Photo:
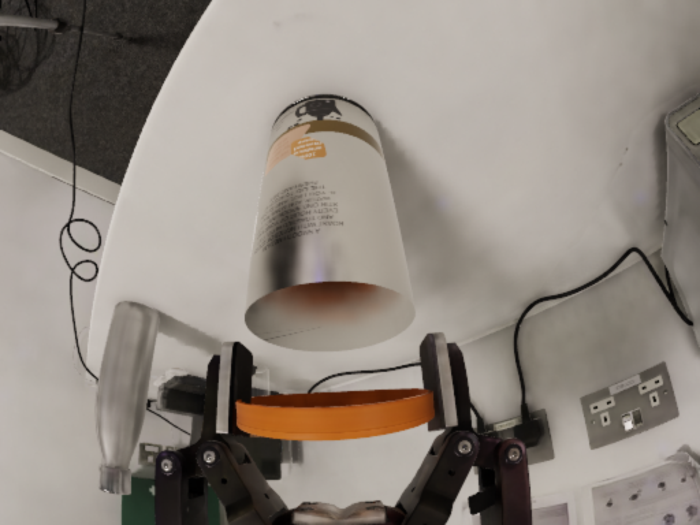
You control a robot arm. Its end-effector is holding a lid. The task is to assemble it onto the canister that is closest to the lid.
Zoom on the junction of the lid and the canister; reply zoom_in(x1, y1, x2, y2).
zoom_in(160, 170, 500, 510)
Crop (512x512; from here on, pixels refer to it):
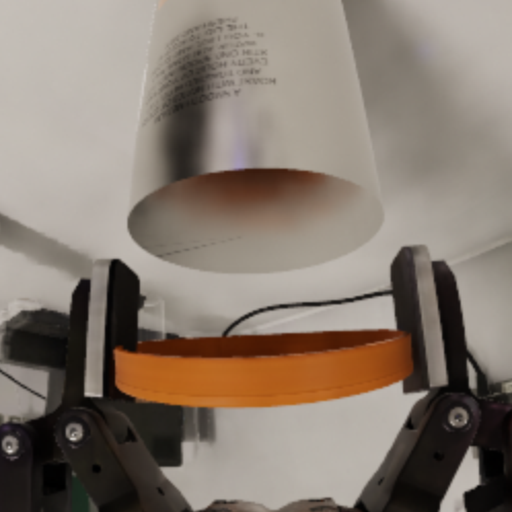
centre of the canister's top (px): (256, 233)
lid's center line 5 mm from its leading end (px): (263, 361)
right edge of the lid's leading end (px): (404, 329)
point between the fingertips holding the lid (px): (258, 233)
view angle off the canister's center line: 67 degrees
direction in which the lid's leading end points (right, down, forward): [-0.06, -0.94, 0.32]

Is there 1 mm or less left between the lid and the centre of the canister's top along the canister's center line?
no
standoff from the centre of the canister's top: 31.1 mm
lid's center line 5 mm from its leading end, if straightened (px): (263, 361)
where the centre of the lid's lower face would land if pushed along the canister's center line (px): (256, 234)

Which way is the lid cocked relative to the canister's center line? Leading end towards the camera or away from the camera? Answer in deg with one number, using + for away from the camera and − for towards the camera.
-15

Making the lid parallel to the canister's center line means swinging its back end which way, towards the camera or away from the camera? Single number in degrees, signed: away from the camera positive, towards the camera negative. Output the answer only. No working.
-15

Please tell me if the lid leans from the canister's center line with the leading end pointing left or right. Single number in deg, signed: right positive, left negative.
0
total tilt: 15 degrees
